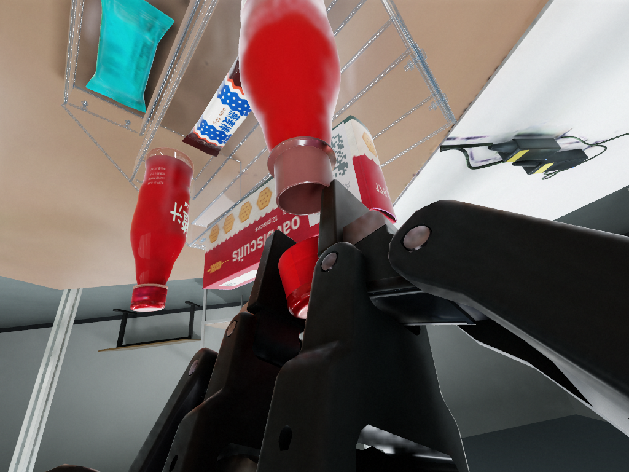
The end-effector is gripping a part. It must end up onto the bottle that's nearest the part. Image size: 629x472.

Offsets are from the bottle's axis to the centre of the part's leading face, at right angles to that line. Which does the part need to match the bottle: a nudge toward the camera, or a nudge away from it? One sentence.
It needs a nudge toward the camera.
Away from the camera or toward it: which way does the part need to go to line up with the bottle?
toward
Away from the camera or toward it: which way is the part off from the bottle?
away
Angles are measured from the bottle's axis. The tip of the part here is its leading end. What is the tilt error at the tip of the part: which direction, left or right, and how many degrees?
Left, 10°
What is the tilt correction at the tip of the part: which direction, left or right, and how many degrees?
Right, 10°
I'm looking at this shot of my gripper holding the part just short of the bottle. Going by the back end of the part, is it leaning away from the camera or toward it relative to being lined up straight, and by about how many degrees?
Toward the camera, 7°
